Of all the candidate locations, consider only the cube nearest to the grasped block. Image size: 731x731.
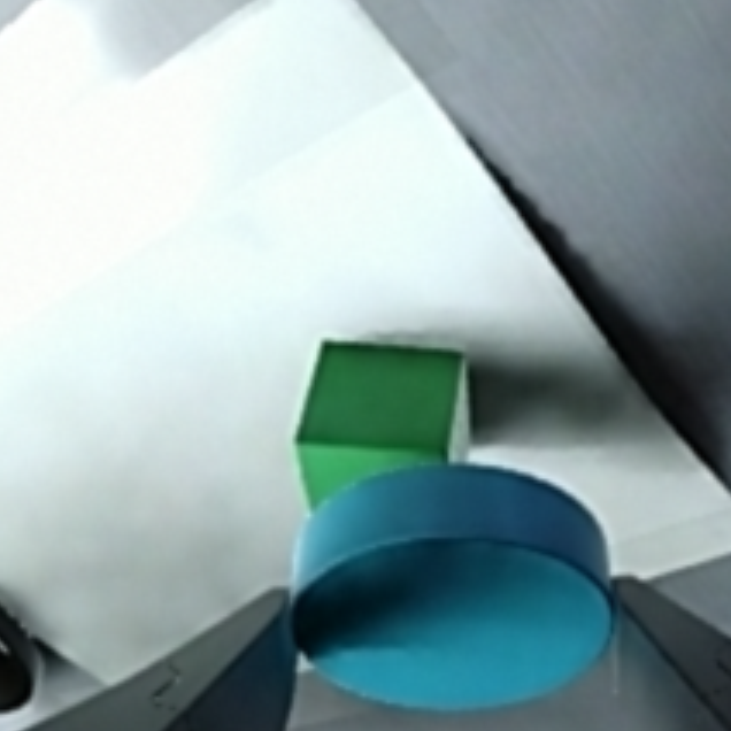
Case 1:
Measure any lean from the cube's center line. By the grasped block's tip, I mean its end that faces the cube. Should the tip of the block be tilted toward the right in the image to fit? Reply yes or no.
yes

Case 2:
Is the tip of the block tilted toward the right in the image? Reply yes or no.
no

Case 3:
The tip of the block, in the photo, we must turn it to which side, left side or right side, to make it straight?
right

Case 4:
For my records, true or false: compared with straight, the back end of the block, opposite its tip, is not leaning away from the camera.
True

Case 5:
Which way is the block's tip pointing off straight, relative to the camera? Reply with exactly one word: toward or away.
away

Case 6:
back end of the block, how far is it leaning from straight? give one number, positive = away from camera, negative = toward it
-2.0°

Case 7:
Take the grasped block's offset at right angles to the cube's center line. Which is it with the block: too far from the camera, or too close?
Too close to the camera, 4.2 mm.

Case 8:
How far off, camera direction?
4.2 mm too close to the camera.

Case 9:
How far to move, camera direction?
4.2 mm away from the camera.

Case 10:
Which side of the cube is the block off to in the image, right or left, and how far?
Right, 14.5 mm
